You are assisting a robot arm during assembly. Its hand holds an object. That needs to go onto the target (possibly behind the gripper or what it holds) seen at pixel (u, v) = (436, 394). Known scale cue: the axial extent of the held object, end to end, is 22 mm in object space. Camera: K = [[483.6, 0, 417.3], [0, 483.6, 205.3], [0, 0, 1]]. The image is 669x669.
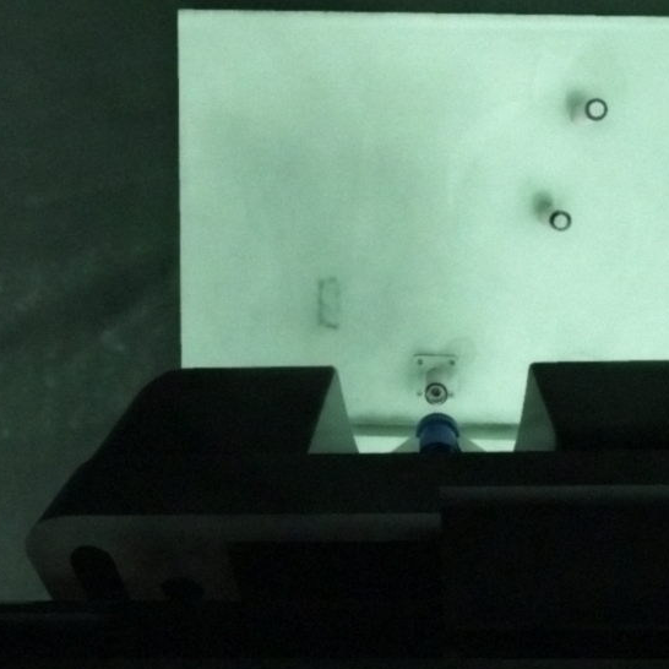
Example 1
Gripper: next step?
Swing the object's tail end 5° toward the viewer, pivoting on its leading end. Shift the object 4.0 mm toward the viewer. Then push it straight on.
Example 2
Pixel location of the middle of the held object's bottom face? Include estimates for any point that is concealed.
x=437, y=432
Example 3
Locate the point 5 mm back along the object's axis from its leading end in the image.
x=437, y=441
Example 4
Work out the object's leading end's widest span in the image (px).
44 px
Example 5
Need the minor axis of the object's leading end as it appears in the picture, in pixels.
40 px
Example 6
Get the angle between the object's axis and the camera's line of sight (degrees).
34°
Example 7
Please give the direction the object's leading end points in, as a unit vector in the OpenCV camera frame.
[0.03, -0.15, 0.99]
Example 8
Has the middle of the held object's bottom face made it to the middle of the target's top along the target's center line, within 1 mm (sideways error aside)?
No
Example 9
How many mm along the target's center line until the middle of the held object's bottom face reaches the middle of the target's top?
18.2 mm
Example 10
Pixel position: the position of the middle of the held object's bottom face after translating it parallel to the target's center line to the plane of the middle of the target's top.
x=436, y=405
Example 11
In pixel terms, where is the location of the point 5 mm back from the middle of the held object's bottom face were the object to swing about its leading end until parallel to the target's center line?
x=438, y=440
